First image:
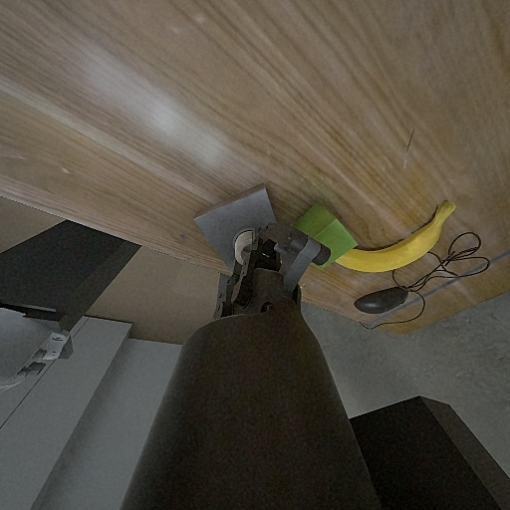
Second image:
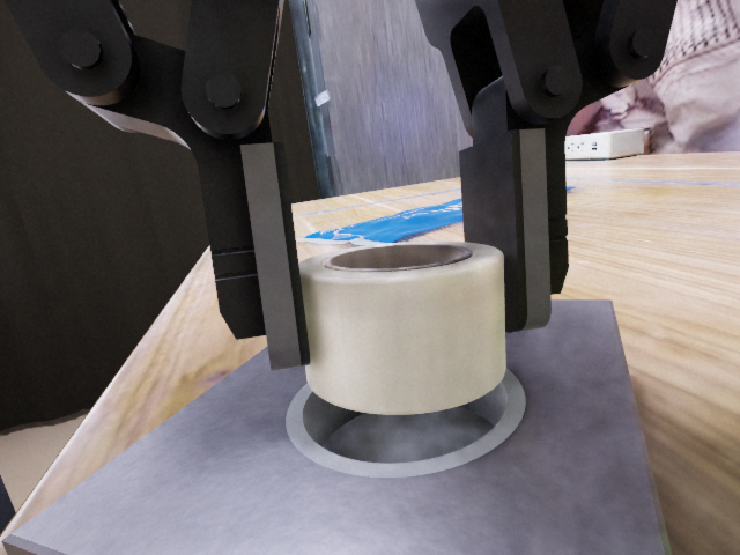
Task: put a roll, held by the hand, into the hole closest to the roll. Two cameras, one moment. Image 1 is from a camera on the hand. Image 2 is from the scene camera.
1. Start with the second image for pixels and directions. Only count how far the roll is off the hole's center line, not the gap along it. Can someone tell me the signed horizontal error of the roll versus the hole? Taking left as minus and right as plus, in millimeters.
+1.2 mm
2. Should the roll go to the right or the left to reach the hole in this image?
The left
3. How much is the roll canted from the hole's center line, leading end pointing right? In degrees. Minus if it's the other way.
-3
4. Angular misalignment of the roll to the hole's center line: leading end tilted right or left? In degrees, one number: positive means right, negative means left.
-3
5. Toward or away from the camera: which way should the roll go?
Toward the camera
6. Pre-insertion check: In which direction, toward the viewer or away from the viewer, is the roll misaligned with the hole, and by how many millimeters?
Away from the viewer, 1.5 mm
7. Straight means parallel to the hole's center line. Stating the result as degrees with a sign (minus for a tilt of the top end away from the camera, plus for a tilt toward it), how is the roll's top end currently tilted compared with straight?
-3°
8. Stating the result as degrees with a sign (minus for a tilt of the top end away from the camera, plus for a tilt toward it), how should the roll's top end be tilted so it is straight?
+3°
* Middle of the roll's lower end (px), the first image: [250, 244]
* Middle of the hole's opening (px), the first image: [250, 243]
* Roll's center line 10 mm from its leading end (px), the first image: [251, 248]
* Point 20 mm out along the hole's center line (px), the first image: [251, 252]
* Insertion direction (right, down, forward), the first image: [-0.09, -0.63, 0.77]
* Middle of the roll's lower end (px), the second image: [404, 367]
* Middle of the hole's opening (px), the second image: [402, 396]
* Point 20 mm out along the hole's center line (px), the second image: [390, 303]
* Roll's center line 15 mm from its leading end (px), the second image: [399, 295]
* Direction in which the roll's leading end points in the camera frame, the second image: [0.08, 0.98, 0.20]
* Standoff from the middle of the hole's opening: 5.6 mm
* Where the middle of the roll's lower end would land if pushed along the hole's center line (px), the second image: [407, 391]
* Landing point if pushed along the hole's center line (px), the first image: [250, 242]
